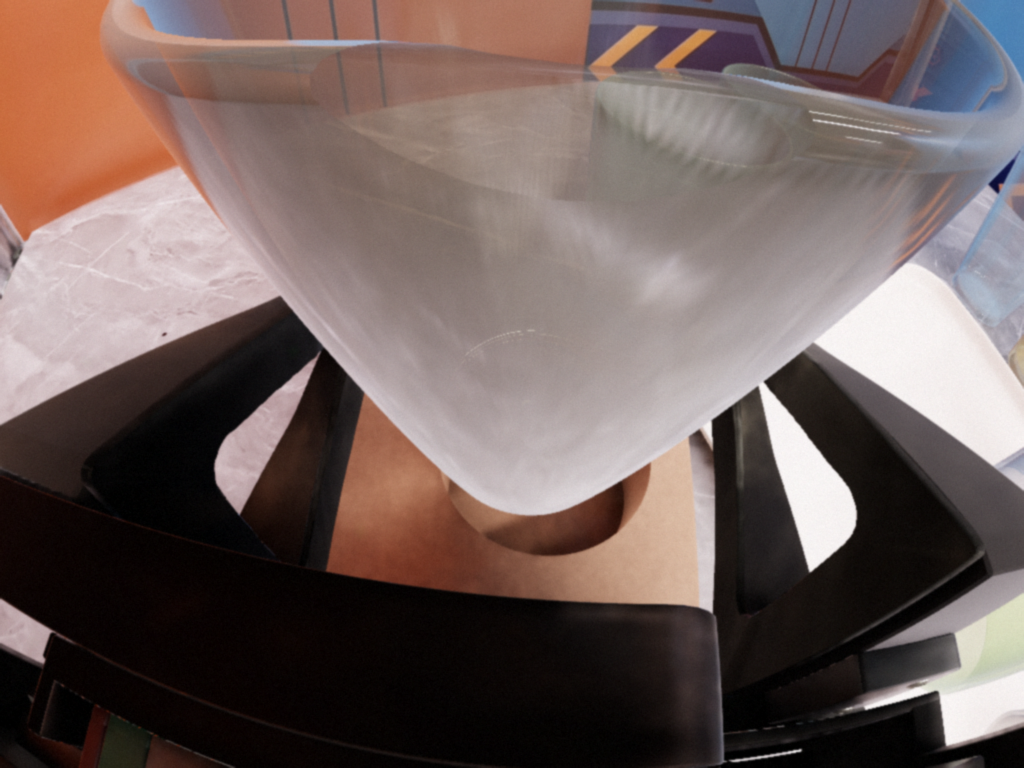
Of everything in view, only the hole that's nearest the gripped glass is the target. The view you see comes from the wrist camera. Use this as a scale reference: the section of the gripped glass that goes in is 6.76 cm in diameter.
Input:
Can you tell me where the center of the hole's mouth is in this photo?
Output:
(547, 451)
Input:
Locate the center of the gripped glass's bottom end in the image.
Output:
(530, 421)
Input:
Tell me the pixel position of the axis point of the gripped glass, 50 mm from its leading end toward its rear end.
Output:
(540, 343)
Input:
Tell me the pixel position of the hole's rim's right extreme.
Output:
(650, 469)
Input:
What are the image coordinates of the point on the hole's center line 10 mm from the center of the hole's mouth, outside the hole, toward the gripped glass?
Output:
(550, 437)
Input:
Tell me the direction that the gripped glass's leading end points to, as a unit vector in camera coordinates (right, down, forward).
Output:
[-0.01, 0.41, 0.91]
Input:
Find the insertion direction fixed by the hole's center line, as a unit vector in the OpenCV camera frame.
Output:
[-0.04, 0.55, 0.84]
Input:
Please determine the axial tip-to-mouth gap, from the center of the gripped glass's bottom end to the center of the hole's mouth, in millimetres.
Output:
10 mm
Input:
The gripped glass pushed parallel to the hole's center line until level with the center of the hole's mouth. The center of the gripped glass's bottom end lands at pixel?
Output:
(528, 435)
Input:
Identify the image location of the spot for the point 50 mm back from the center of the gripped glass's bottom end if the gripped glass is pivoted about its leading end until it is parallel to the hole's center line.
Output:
(545, 314)
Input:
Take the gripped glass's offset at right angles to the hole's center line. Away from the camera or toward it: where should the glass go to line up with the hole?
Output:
Toward it
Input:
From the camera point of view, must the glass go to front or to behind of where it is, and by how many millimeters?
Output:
To front, 4 mm
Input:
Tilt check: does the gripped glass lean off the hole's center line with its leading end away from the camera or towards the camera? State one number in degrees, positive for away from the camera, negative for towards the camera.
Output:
9
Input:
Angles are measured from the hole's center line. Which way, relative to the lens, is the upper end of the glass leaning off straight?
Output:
Toward the lens
